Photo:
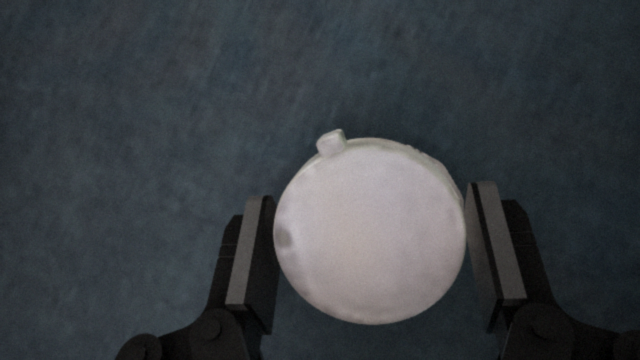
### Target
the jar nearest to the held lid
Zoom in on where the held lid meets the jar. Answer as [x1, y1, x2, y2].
[190, 70, 480, 360]
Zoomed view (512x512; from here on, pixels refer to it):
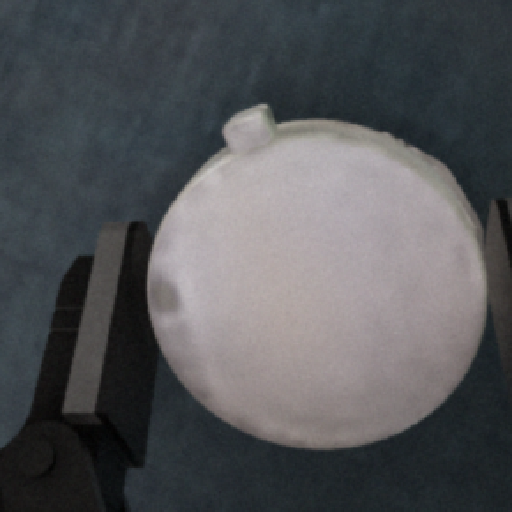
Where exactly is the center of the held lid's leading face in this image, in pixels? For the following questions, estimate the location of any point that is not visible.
(315, 271)
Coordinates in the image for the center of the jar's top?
(347, 260)
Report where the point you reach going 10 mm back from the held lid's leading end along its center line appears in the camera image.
(312, 294)
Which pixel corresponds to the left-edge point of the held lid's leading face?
(164, 267)
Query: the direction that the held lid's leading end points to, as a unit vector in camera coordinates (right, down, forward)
[0.15, -0.27, 0.95]
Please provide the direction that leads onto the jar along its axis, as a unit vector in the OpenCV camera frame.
[0.15, -0.06, 0.99]
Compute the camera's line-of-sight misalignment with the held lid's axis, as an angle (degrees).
22
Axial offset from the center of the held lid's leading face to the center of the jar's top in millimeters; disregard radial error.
Can't tell exactly when looking along the axis: about 13 to 29 mm. A look from the side would settle it.
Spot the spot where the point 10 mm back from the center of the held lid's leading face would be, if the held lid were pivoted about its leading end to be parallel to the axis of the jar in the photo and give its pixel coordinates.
(312, 281)
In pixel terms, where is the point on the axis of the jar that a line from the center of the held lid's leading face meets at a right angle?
(348, 275)
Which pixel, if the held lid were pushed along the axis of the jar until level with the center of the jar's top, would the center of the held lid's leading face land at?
(318, 257)
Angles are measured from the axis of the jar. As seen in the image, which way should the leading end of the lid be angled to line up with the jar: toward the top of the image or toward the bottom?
bottom
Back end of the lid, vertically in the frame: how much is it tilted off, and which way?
12°, down
